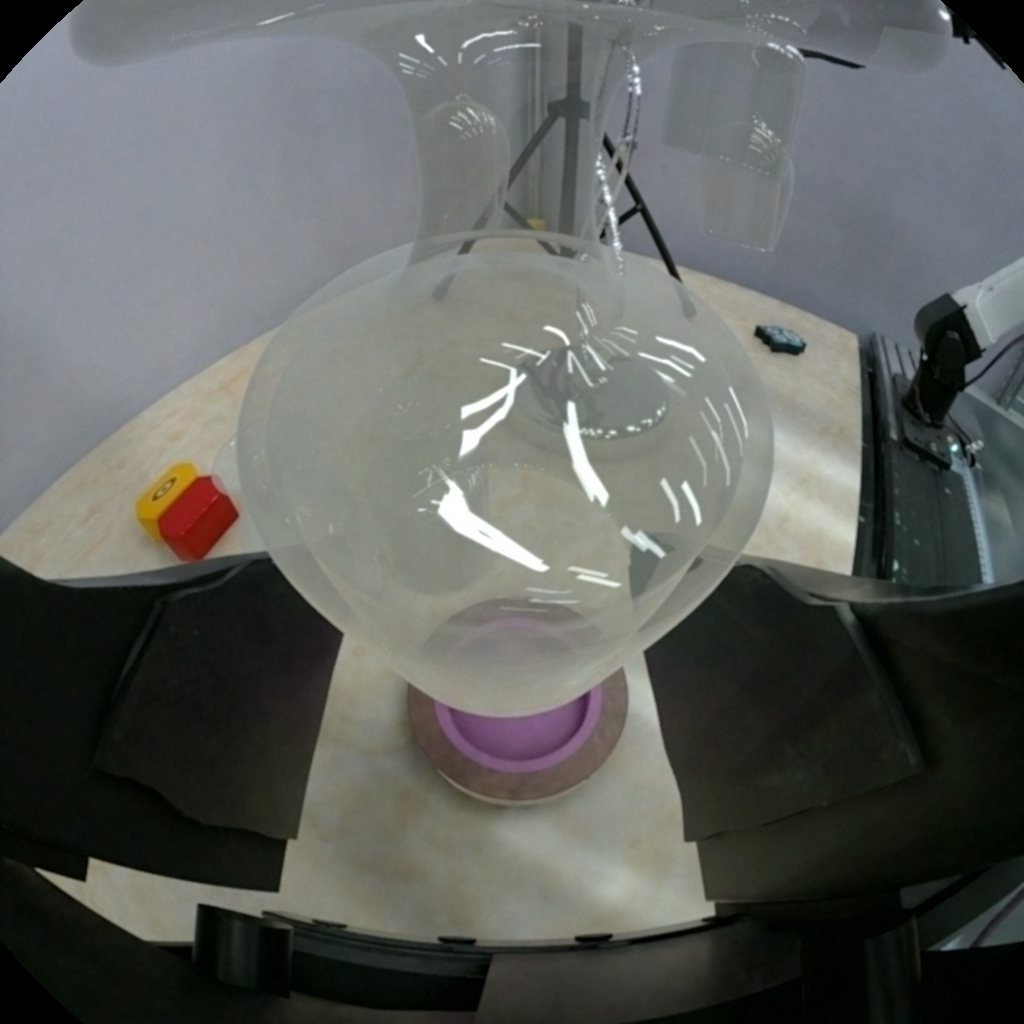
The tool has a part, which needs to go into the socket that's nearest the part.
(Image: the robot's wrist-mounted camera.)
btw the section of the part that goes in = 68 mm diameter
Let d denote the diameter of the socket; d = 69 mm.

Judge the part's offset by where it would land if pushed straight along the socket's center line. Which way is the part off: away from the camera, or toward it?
toward

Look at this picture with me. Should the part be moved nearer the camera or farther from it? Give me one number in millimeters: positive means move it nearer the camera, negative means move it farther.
-11.6 mm

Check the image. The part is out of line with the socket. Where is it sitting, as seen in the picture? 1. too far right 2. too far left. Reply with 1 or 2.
2

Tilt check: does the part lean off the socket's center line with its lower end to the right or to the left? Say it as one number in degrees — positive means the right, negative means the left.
-1.1

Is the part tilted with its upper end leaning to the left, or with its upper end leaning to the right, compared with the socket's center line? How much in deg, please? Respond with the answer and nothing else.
1.1 degrees right

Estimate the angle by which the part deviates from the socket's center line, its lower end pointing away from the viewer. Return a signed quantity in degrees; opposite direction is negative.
+12.6
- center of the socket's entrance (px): [518, 690]
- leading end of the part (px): [504, 577]
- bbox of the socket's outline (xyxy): [445, 627, 590, 760]
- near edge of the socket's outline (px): [517, 761]
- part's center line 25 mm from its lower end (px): [505, 531]
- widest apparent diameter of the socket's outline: 145 px
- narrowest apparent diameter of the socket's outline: 133 px
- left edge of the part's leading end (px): [370, 573]
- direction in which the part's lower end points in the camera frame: [-0.02, 0.49, 0.87]
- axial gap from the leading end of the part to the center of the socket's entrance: 115.4 mm
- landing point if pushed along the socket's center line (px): [508, 713]
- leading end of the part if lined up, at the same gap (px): [522, 540]
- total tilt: 12.6 degrees
